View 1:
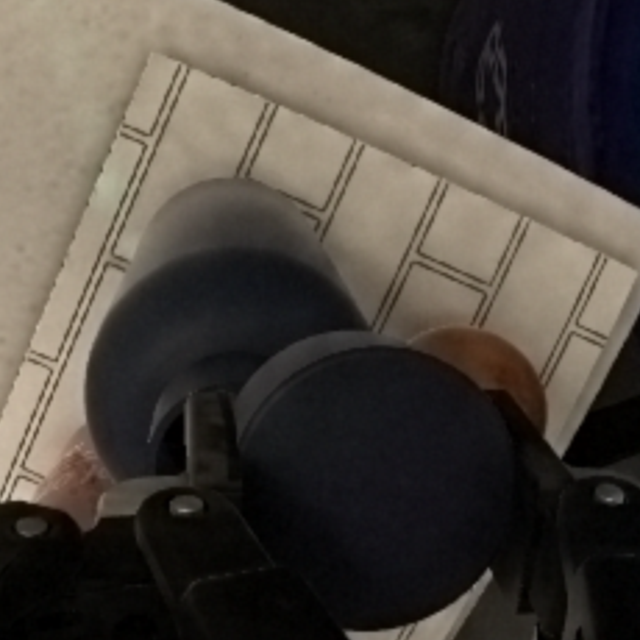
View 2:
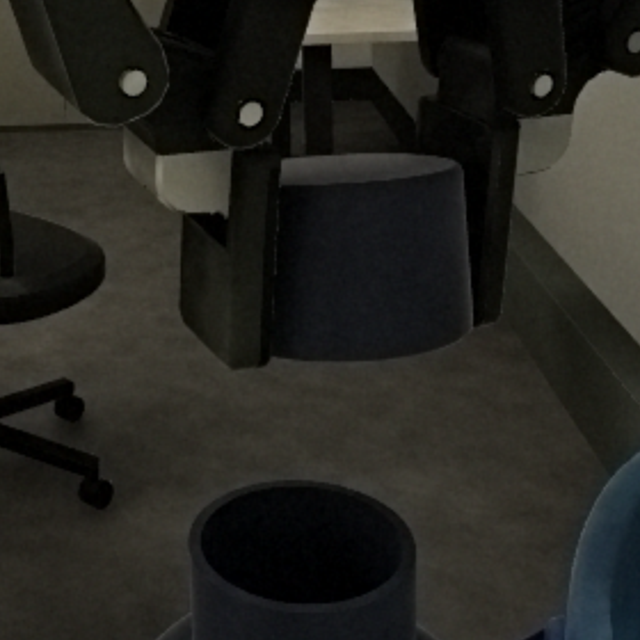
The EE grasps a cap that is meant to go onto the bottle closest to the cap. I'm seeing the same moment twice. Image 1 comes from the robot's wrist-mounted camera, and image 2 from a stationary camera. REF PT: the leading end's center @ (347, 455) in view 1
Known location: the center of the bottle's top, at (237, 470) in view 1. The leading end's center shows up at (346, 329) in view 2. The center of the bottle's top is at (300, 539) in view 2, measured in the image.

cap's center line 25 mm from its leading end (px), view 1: (373, 490)
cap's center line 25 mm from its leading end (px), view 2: (336, 185)
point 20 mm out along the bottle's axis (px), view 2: (298, 425)
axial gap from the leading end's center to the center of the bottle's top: 27.4 mm
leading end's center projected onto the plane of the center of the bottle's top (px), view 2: (348, 474)
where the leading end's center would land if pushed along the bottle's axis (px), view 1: (330, 404)

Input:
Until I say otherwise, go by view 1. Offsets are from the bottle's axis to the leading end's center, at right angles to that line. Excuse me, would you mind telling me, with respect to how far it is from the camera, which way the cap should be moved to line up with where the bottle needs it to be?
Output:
Farther from the camera

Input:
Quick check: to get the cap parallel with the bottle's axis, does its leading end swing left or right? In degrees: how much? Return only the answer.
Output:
right, 4 deg

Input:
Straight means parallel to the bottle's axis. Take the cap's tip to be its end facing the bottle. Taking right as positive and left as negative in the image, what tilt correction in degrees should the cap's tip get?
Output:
4°

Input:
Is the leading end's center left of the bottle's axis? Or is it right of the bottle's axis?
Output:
right

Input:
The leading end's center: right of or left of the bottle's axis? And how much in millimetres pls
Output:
right, 19.8 mm

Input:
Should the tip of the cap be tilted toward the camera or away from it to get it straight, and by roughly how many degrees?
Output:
Toward the camera, 9°

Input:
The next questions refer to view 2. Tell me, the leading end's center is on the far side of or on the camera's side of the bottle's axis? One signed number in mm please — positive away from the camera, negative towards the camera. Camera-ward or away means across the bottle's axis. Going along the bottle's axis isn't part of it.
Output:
20.7

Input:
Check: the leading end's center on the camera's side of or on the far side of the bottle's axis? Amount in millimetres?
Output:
far side, 20.7 mm
